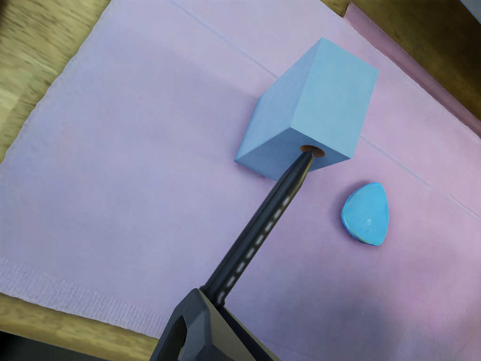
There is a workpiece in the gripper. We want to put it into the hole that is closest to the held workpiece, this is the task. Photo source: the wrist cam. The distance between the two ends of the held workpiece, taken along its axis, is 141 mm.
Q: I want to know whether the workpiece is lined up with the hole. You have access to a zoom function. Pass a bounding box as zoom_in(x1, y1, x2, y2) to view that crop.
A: zoom_in(230, 100, 370, 240)
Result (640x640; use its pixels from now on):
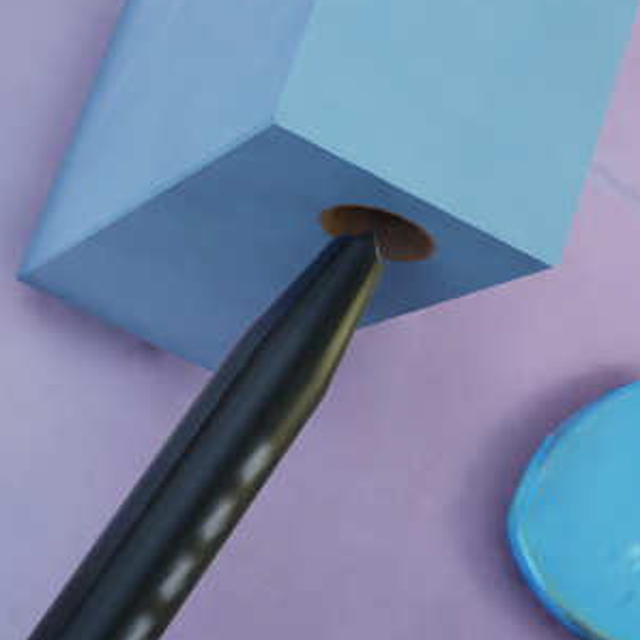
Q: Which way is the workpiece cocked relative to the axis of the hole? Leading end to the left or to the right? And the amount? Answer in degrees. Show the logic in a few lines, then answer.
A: Leading end at [373, 231]
30 mm back along its center line: [205, 476]
If it were straight, that would be at [279, 509]
The difference has a component of 81.1 px to the left
At about 10.43 px/mm, that's 81.1 / 10.43 = 7.8 mm
Its rear end leans asin(7.8 / 30) = 15° that way, so its leading end points to the right
So: Right, 15°
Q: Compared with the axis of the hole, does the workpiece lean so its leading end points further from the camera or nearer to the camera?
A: Nearer
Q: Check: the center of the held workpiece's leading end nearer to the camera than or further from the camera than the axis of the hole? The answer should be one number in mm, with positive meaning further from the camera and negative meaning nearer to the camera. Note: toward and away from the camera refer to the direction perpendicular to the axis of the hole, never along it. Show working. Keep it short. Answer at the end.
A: Leading end at [373, 231], hole at [376, 233]
Gap along the axis ≈ 2.3 mm
Pushed straight in, it lands at [380, 211]
Its miss has a component of 22.5 px nearer to the camera
Scale that way ≈ 3.8 px/mm
Offset = 22.5 / 3.8 = 5.9 mm
So: -5.9
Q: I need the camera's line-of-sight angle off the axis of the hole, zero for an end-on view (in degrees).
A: 68°
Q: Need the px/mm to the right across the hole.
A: 9.8
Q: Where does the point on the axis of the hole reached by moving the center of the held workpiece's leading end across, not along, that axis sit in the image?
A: [369, 253]
